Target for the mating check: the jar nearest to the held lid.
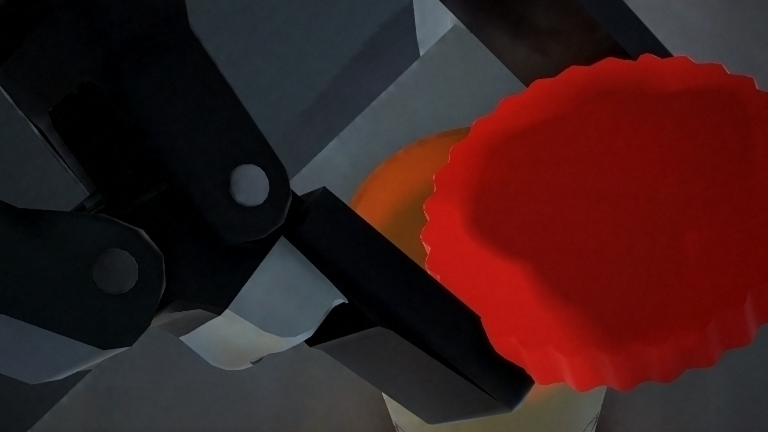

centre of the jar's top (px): (487, 243)
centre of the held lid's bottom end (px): (622, 230)
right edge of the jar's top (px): (641, 246)
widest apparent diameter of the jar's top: 302 px
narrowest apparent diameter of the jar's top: 252 px
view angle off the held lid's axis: 41 degrees
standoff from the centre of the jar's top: 23.7 mm
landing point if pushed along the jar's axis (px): (614, 322)
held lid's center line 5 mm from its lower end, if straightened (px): (624, 208)

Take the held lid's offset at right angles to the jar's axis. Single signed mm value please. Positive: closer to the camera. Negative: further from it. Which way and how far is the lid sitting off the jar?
13.1

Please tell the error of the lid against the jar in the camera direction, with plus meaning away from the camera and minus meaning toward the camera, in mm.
-13.1 mm

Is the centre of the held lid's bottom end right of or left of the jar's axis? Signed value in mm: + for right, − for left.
+18.5

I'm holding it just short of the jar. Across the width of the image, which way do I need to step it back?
To the left.

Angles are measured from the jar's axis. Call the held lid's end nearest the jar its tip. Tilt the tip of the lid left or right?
Left

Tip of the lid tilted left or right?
Right

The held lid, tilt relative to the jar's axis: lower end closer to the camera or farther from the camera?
closer

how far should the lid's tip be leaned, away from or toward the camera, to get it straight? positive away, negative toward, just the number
+7°
